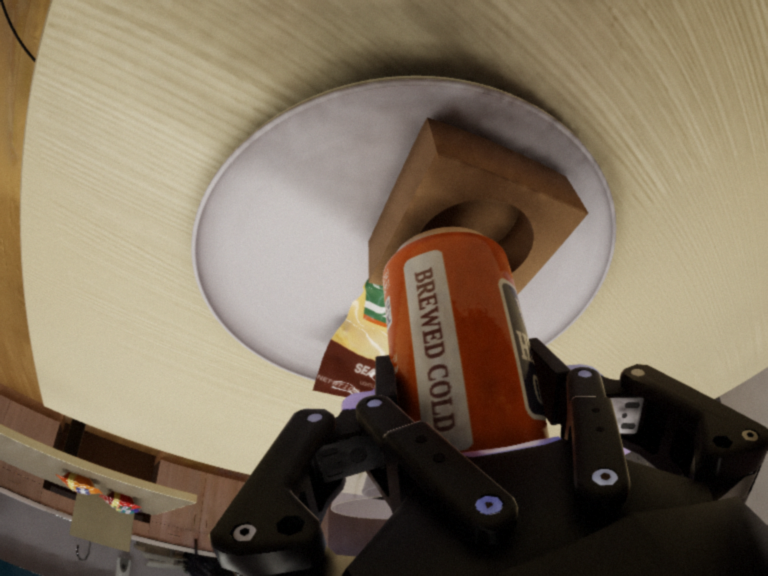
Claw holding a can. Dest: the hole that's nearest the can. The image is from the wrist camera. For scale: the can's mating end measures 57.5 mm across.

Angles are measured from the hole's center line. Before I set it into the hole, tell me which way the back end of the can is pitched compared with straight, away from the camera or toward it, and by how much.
Away from the camera by 10°
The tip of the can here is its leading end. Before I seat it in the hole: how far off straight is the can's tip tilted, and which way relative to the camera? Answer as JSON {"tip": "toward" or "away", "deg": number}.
{"tip": "toward", "deg": 10}
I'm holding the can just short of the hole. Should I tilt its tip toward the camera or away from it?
Away from the camera.
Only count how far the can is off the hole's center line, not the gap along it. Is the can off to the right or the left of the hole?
It's off to the left.
